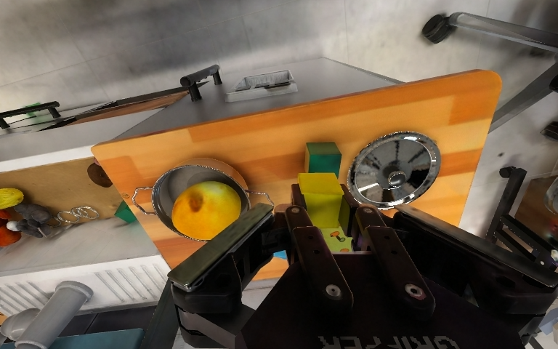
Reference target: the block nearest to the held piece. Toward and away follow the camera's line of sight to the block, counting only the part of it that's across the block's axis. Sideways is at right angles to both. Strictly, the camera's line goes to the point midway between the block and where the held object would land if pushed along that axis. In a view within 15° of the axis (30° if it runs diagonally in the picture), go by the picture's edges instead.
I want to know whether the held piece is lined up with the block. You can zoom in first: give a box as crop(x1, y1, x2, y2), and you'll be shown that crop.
crop(240, 140, 360, 260)
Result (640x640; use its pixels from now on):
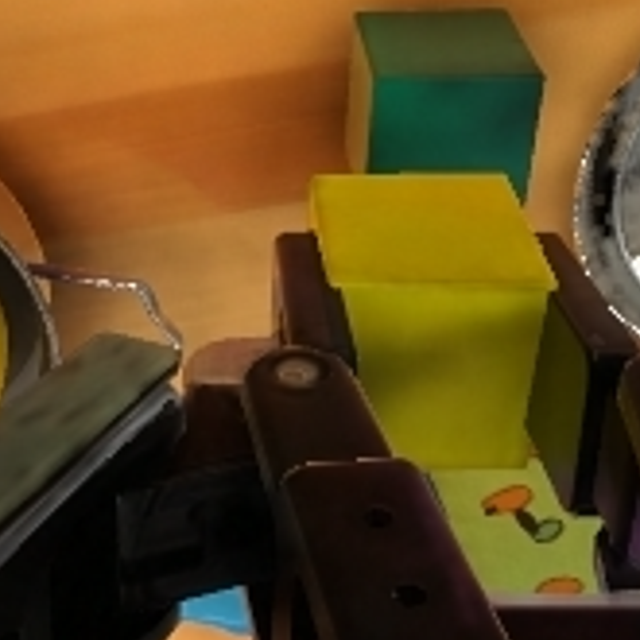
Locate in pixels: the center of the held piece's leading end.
(400, 261)
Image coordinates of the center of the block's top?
(451, 153)
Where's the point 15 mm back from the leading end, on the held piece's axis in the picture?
(416, 320)
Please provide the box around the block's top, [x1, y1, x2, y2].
[360, 75, 548, 227]
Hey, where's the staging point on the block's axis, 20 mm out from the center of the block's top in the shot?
(475, 215)
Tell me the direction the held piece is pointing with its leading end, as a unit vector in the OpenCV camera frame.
[-0.01, -0.49, 0.87]
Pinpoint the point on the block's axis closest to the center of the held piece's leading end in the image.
(490, 256)
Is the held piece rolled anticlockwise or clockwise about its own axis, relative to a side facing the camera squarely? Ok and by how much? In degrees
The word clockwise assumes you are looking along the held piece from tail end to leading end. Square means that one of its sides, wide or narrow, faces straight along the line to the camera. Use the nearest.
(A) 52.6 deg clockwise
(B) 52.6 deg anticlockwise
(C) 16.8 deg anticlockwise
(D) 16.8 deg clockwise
D
